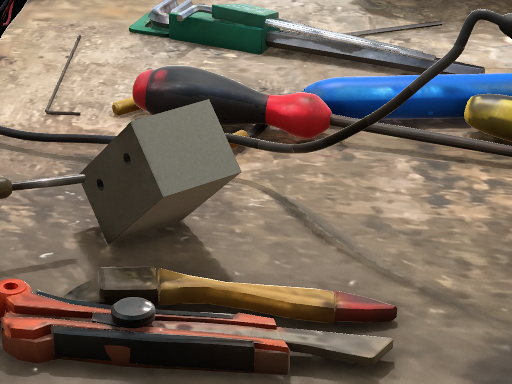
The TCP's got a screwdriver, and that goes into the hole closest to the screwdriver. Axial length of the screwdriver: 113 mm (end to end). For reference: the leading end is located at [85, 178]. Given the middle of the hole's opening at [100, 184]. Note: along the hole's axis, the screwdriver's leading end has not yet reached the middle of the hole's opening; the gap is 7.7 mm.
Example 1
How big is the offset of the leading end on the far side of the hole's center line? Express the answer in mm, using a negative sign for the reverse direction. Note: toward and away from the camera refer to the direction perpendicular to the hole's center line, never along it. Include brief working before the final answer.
Leading end at [85, 178], hole at [100, 184]
Gap along the axis ≈ 7.7 mm
Pushed straight in, it lands at [98, 174]
Its miss has a component of 1.5 px toward the camera
Scale that way ≈ 0.93 px/mm
Offset = 1.5 / 0.93 = 1.6 mm
Final answer: -1.6
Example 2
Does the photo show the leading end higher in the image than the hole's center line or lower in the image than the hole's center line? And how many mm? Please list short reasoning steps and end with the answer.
Leading end at [85, 178], hole at [100, 184]
Gap along the axis ≈ 7.7 mm
Pushed straight in, it lands at [98, 174]
Its miss has a component of 10.5 px up in the image
Scale that way ≈ 2.01 px/mm
Offset = 10.5 / 2.01 = 5.2 mm
Final answer: Higher, 5.2 mm
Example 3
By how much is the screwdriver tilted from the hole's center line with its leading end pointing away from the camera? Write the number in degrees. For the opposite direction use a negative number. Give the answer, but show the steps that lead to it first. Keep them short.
Leading end at [85, 178]
30 mm back along its center line: [26, 185]
If it were straight, that would be at [32, 194]
The difference has a component of 4.6 px away from the camera
At about 0.87 px/mm, that's 4.6 / 0.87 = 5.3 mm
Its back end leans asin(5.3 / 30) = 10° that way, so its leading end points toward the camera
Final answer: -10
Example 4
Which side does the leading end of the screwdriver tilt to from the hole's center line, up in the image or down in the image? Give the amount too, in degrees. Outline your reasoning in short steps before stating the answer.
Leading end at [85, 178]
30 mm back along its center line: [26, 185]
If it were straight, that would be at [32, 194]
The difference has a component of 10.3 px up in the image
At about 2.06 px/mm, that's 10.3 / 2.06 = 5.0 mm
Its back end leans asin(5.0 / 30) = 10° that way, so its leading end points down in the image
Final answer: Down, 10°
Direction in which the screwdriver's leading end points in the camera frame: [0.91, -0.12, 0.39]
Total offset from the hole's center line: 5.4 mm
